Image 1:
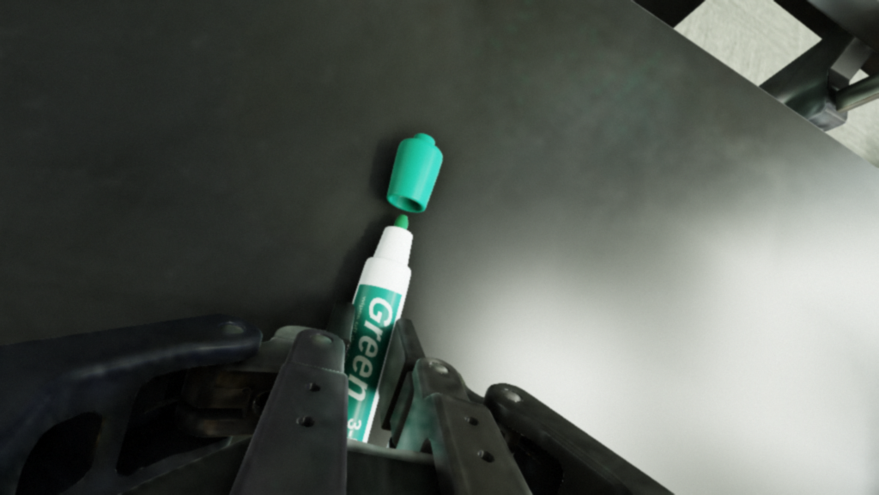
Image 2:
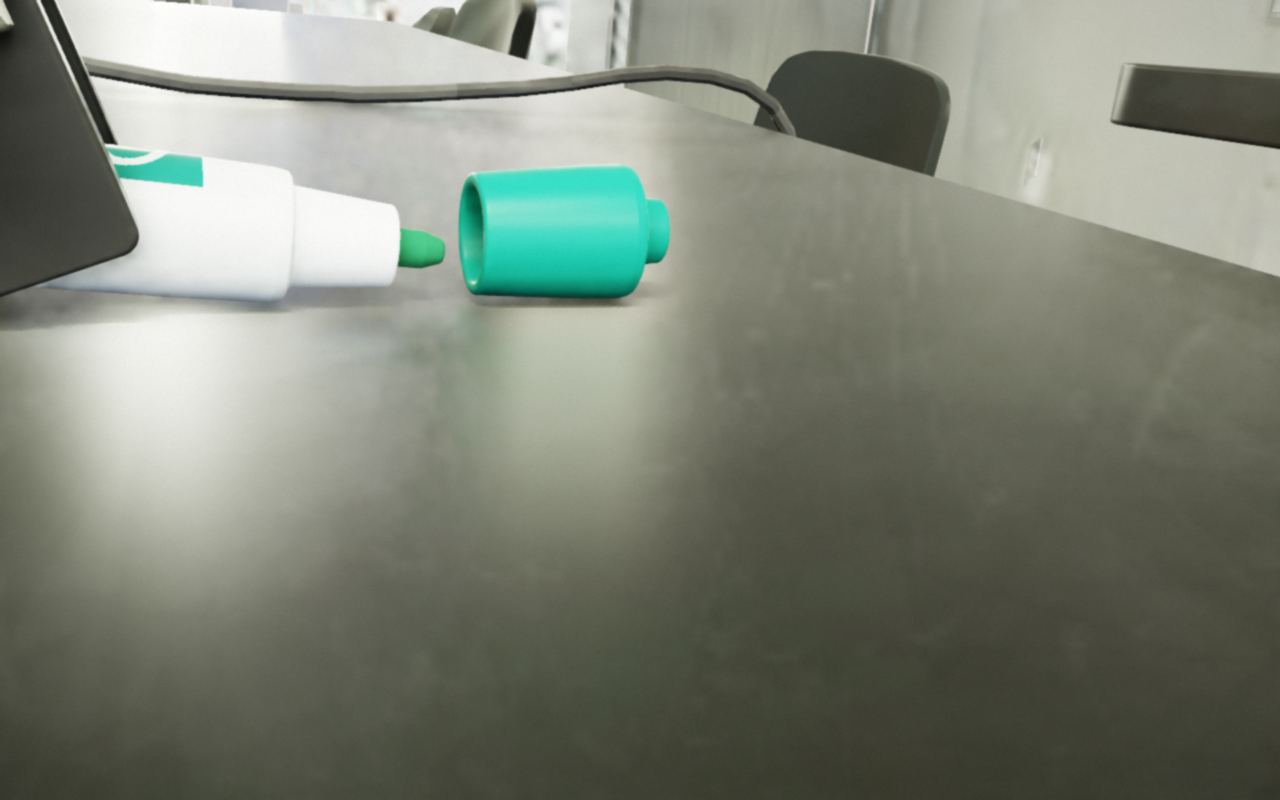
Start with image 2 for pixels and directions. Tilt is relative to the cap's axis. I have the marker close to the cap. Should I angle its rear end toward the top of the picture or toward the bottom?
Bottom
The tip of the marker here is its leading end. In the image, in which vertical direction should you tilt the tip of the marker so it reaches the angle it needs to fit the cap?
Up
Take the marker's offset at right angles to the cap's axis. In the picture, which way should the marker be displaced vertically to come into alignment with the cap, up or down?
Up
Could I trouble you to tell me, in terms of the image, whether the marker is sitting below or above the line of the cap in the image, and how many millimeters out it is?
Below, 2 mm
